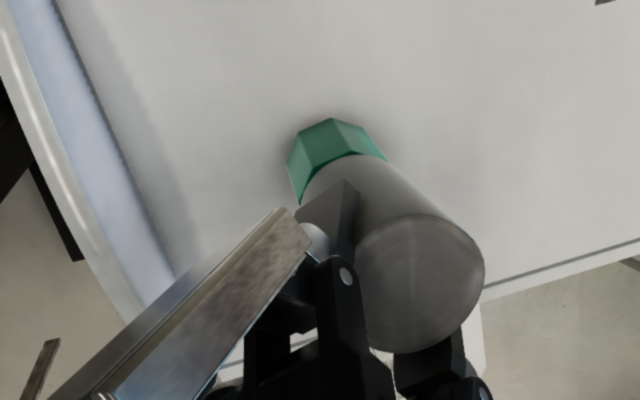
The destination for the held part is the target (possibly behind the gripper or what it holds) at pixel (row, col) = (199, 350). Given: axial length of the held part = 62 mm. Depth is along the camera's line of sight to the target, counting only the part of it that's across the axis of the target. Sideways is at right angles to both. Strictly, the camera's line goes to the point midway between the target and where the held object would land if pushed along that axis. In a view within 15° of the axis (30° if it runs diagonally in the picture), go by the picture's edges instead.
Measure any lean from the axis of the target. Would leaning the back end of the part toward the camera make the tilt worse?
Yes

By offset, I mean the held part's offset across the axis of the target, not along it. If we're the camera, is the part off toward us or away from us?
away from us

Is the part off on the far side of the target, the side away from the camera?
Yes

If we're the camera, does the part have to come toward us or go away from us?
toward us

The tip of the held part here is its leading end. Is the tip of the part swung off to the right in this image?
No.

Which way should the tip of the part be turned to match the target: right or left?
Right

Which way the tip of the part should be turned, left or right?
It should be turned to the right.
